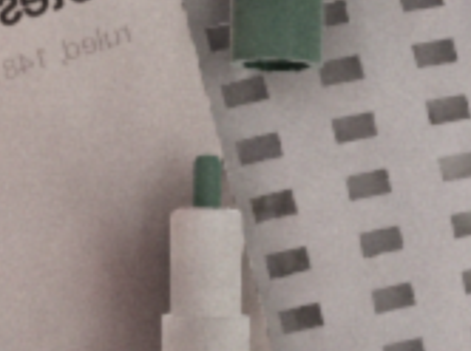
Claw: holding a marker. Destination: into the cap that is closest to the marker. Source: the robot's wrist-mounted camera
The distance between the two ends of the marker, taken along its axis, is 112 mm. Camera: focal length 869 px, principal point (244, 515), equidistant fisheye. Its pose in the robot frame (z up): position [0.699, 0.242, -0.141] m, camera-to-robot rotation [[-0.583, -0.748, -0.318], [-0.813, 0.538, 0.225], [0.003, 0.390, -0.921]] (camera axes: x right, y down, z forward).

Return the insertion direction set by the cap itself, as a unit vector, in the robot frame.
[0.80, -0.60, -0.04]
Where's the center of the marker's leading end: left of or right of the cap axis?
left
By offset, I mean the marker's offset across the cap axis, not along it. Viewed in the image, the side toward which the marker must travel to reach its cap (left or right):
Right
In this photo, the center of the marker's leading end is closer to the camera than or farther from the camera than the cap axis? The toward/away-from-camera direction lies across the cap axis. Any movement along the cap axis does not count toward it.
closer
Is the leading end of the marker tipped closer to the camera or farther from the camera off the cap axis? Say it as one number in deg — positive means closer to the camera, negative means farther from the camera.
-3
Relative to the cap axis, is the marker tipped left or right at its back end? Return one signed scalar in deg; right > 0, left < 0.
0
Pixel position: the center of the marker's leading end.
(207, 153)
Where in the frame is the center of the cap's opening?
(276, 65)
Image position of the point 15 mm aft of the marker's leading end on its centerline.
(206, 258)
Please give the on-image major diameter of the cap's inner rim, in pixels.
70
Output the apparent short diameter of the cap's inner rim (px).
11
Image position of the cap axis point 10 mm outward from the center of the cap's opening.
(275, 129)
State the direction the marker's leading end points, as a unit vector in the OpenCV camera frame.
[0.02, -0.95, -0.31]
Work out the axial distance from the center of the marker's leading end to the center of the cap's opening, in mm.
14.2
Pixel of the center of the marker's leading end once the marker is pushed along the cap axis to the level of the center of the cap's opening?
(209, 54)
